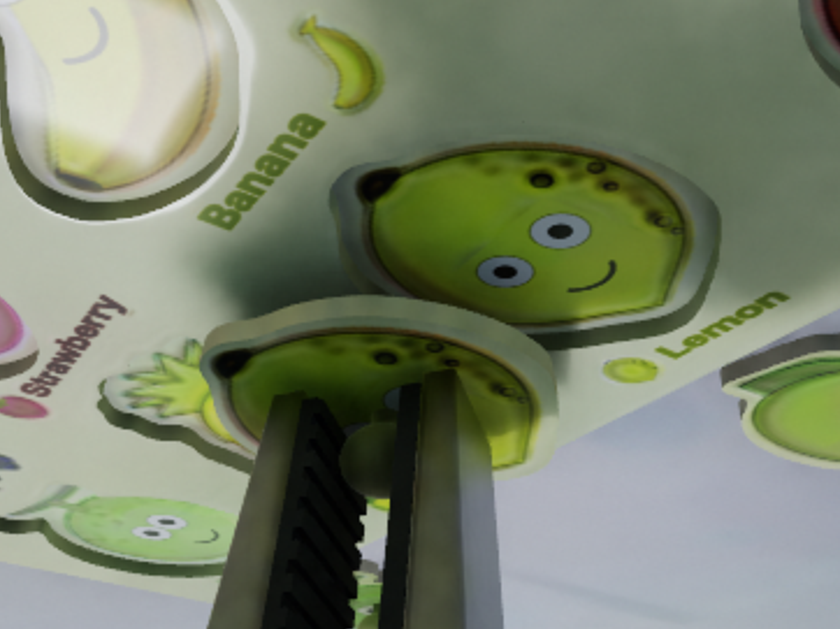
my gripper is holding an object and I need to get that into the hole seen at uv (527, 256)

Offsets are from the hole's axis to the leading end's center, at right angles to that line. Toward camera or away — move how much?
23 mm toward the camera.
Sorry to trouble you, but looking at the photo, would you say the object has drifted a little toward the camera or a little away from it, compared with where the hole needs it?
away
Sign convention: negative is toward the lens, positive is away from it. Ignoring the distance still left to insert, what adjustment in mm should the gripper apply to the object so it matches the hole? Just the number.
-23
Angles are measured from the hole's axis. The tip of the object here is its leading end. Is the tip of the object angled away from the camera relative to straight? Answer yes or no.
yes
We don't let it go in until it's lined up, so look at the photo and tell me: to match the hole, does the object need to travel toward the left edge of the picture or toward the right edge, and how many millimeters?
Toward the right edge, 19 mm
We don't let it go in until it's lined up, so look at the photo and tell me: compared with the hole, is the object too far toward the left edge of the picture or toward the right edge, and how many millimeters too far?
Toward the left edge, 19 mm
